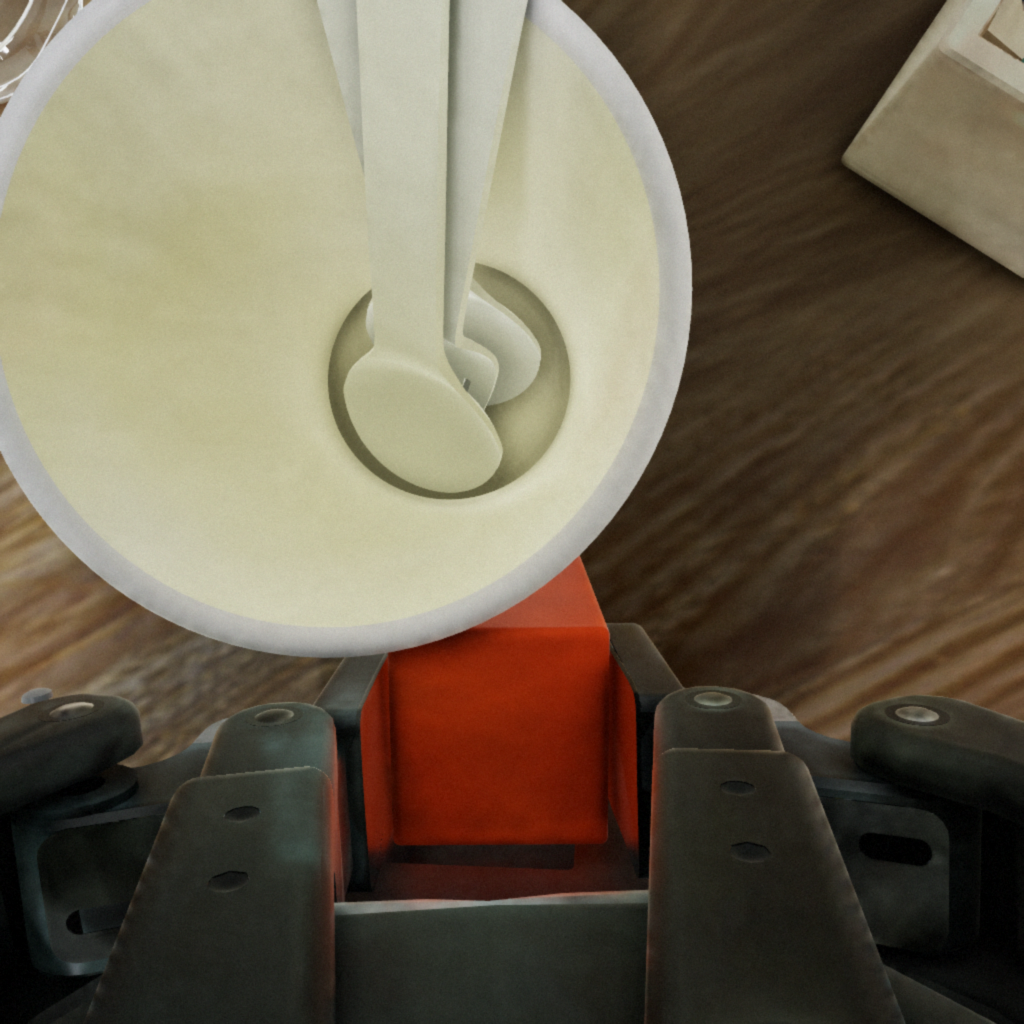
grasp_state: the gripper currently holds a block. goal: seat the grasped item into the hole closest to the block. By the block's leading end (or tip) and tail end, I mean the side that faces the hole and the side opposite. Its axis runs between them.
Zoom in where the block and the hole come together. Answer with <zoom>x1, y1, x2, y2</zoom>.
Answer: <zoom>230, 540, 710, 1020</zoom>
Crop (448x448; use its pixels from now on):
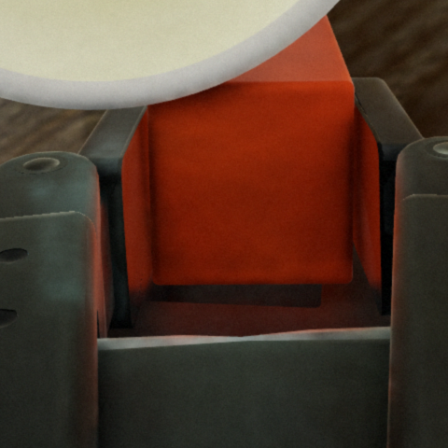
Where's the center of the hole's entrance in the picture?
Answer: (240, 227)
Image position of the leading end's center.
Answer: (254, 201)
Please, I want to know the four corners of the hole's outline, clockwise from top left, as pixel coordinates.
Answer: (187, 173), (327, 177), (320, 308), (111, 299)
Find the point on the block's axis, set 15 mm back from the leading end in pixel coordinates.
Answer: (253, 118)
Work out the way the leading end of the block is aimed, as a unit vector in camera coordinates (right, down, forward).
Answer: [0.01, 0.99, 0.15]
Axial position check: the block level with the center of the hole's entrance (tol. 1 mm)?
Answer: No
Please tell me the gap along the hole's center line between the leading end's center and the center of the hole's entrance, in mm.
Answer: 5.4
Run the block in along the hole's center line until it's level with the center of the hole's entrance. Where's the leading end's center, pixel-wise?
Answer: (254, 231)
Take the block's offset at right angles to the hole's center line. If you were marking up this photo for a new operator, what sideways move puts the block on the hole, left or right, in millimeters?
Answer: Left, 2.6 mm
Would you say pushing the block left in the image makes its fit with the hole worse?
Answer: No
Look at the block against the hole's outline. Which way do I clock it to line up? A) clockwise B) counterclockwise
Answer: A
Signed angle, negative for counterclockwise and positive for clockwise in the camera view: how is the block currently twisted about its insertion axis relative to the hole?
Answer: -5.3°
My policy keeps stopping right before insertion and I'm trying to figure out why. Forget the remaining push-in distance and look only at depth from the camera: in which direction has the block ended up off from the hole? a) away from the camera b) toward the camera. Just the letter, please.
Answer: b
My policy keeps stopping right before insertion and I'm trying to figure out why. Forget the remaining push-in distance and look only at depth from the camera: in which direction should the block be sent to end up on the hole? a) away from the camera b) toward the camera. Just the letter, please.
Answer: a
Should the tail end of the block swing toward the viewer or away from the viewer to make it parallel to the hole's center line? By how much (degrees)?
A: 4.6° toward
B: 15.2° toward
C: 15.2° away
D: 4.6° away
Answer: D
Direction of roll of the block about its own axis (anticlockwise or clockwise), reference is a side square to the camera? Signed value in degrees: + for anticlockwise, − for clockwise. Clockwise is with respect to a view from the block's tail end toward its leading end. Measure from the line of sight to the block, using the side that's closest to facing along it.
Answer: -0.8
